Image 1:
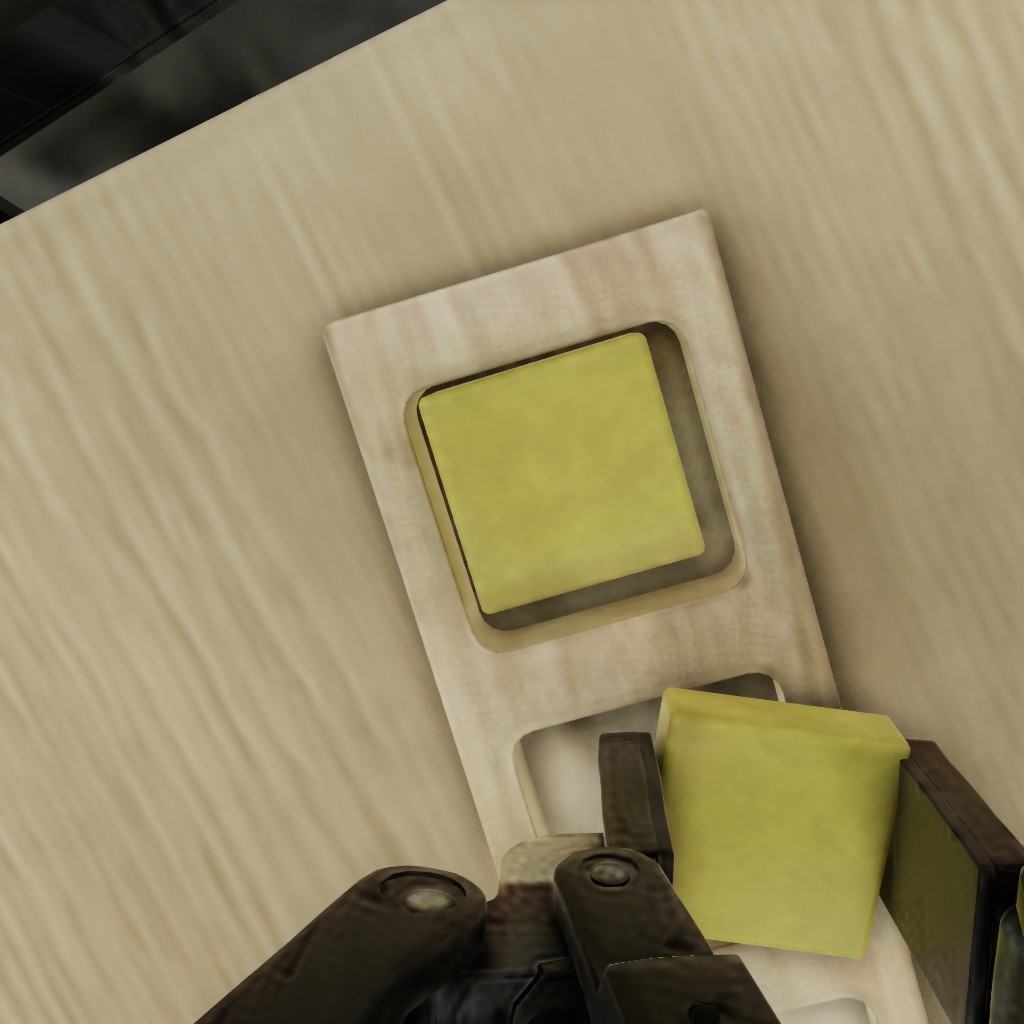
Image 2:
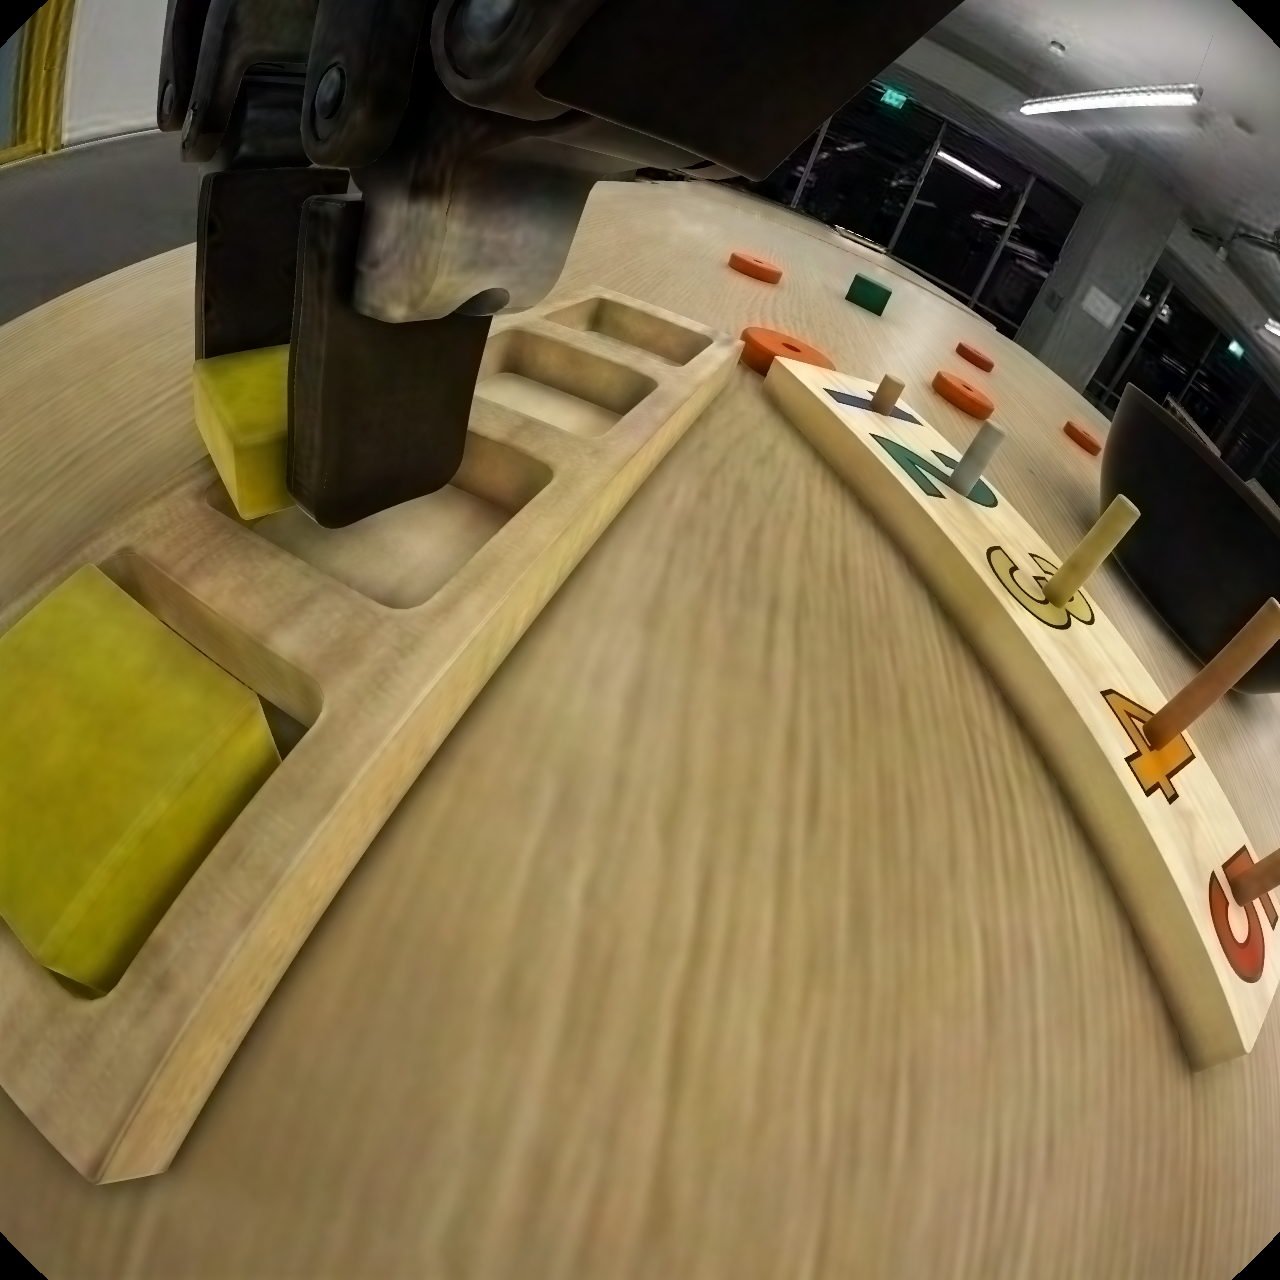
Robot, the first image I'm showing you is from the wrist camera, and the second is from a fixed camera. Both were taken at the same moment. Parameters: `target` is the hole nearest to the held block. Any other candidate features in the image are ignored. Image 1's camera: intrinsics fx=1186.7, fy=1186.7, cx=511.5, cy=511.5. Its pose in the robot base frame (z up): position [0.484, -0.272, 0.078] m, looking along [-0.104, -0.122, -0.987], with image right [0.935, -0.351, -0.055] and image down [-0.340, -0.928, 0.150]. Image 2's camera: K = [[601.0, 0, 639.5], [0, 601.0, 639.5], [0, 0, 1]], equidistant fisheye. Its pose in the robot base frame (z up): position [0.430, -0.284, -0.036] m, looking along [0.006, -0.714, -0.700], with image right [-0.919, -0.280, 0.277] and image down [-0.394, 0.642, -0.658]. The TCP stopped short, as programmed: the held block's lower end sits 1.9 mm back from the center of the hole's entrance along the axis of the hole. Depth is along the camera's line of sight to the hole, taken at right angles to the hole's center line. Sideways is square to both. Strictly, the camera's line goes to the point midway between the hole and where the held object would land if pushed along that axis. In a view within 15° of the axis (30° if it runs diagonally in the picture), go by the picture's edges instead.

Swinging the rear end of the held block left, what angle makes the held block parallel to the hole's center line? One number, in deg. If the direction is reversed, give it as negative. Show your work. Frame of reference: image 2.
Leading end at (316, 442)
10 mm back along its center line: (318, 378)
If it were straight, that would be at (315, 380)
The difference has a component of 2.9 px right
At about 7.07 px/mm, that's 2.9 / 7.07 = 0.4 mm
Its rear end leans asin(0.4 / 10) = 2° that way, so its leading end points left
=> 2
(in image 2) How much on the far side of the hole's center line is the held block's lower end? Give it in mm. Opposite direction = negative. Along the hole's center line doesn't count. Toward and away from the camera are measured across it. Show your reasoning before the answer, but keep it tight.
Image 2: leading end at (316, 442), hole at (381, 476)
Image 1: leading end at (756, 803), hole at (676, 828)
Let g be the gap along the axis, d the offset away from image 2's camera, and s the offset to the right in image 2
s ≈ -9.5 mm
In image 2 it looks 5.2 mm out along the axis: 0.83 g + 0.55 d + 0.04 s = 5.2
In image 1 it looks 11.6 mm across the axis (right is positive): 0.75 d - 0.66 s = 11.6
Solving: g = 2.0 mm, d = 7.1 mm
=> 7.1
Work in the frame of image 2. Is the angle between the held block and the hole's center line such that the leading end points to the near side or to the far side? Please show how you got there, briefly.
If it were straight, the held block would be seen about 60° from end-on
It's seen about 63° from end-on
Its rear end leans 63 - 60 = 3° to the far side, so its leading end points to the near side
=> near side
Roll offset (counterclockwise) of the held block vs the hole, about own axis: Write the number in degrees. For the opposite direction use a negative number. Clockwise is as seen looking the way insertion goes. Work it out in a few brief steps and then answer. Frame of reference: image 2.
Across its leading end, its midline runs from (214, 468) to (409, 424)
Matched to the hole, that would run from (234, 486) to (384, 410)
So it's rolled about 24° clockwise
=> -24
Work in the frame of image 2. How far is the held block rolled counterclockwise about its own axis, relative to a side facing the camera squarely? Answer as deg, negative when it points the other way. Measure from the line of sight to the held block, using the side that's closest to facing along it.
20
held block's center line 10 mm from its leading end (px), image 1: (770, 838)
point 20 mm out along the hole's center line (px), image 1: (689, 893)
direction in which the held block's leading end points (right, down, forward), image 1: [0.02, -0.22, 0.98]
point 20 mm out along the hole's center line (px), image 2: (388, 343)
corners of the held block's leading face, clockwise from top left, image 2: (194, 424), (369, 389), (460, 469), (242, 526)
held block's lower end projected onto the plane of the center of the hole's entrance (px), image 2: (317, 454)
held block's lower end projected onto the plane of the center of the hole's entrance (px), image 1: (754, 798)
